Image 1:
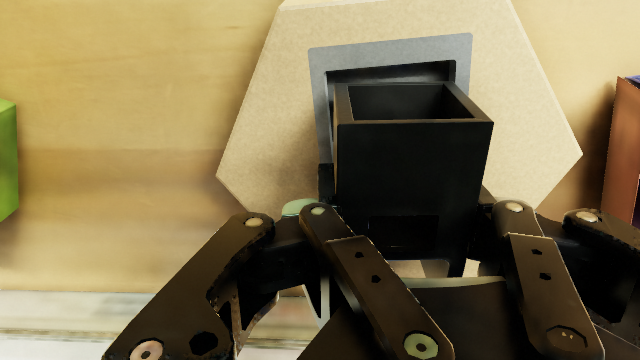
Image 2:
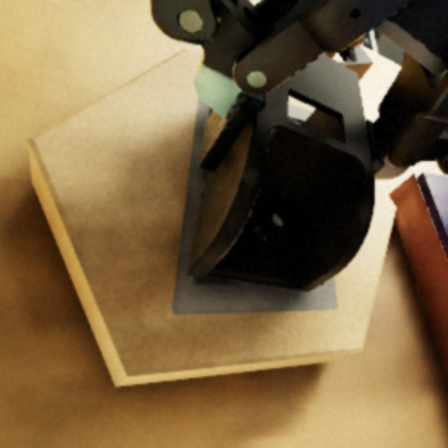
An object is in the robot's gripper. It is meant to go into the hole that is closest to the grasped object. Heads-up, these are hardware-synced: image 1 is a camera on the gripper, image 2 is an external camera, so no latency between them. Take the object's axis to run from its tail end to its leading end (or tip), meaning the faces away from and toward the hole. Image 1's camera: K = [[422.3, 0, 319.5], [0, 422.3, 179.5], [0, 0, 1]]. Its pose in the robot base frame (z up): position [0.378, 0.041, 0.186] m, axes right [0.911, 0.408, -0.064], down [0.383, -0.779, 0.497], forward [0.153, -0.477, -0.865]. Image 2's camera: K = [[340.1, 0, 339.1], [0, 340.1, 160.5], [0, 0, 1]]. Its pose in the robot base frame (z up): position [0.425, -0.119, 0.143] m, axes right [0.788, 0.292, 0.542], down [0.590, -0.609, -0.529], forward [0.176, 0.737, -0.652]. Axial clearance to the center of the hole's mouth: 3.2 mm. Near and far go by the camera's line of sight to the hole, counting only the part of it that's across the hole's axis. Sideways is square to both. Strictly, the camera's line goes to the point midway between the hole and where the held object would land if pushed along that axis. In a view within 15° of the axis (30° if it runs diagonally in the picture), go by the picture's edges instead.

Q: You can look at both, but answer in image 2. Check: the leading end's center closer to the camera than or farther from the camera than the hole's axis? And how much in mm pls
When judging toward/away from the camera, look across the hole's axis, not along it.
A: Closer, 4.1 mm
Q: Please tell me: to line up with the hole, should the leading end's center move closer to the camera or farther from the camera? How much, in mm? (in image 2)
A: Farther, 4.1 mm
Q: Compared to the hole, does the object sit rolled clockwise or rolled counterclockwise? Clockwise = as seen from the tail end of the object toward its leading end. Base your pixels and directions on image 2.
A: Clockwise
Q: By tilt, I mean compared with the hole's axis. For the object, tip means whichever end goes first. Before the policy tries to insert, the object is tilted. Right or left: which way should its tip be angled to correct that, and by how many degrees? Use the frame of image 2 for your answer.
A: Right, 3 degrees
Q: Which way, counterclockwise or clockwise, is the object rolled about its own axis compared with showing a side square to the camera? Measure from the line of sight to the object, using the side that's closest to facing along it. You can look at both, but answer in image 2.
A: Counterclockwise
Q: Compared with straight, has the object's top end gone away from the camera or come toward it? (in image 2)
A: Away
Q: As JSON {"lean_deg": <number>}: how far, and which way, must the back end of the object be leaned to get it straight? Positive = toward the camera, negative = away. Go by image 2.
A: {"lean_deg": 3}
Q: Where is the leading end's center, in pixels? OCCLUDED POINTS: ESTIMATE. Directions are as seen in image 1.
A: [386, 177]
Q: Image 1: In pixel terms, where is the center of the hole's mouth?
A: [391, 166]
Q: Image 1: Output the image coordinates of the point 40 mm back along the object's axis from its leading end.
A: [403, 234]
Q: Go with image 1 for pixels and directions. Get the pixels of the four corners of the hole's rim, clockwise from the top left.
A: [323, 70], [456, 59], [445, 244], [340, 248]
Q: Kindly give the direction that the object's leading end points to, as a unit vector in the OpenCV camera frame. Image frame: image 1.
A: [-0.01, -0.48, 0.88]
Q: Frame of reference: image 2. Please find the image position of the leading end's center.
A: [261, 184]
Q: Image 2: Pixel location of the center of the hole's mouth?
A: [263, 182]
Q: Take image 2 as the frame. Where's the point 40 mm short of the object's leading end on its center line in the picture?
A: [316, 127]
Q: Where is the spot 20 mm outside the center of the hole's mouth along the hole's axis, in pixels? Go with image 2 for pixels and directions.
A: [284, 156]
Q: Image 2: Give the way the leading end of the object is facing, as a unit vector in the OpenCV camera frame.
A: [-0.60, 0.52, 0.61]
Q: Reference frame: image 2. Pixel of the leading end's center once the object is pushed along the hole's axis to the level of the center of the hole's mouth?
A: [258, 188]
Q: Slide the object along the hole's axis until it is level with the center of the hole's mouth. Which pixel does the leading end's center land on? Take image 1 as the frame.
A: [386, 173]
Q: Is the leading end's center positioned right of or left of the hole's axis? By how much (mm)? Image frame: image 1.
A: Left, 2.5 mm
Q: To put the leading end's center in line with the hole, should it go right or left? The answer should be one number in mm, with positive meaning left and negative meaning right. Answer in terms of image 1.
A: -2.5
